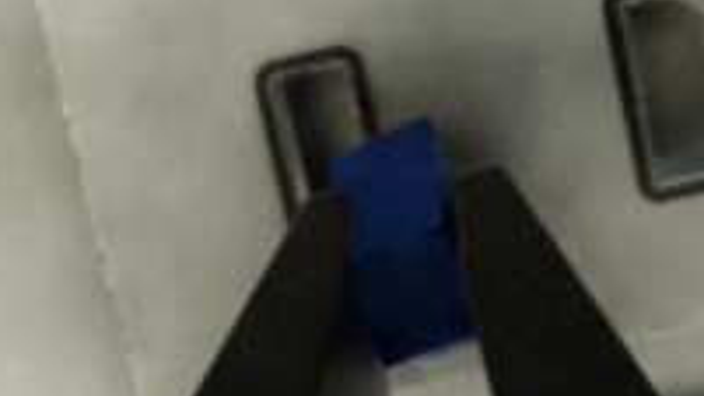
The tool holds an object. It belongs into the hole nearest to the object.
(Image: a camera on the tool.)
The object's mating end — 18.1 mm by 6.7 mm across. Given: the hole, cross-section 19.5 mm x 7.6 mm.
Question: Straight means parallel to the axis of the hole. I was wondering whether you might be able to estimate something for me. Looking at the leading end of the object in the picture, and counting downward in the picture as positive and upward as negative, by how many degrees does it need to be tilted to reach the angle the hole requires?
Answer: +4°
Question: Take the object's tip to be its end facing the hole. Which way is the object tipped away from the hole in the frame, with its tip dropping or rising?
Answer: rising
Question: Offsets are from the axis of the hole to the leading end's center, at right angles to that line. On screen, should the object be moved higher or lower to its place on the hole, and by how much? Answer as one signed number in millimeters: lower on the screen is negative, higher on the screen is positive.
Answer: +4.0 mm
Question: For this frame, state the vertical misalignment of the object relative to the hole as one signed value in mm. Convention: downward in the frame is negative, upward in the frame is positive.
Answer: -4.0 mm
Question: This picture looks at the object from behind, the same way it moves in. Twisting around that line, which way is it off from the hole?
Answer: Counterclockwise.
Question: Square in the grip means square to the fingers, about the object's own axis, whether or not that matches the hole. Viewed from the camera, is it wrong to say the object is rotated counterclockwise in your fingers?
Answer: No
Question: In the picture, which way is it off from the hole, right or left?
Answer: right
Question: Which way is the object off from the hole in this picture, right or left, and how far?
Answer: Right, 10.3 mm
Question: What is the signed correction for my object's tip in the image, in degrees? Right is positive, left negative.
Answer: -7°
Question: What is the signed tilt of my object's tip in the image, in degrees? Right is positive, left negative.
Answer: 7°
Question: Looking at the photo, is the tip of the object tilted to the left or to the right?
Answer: To the right.
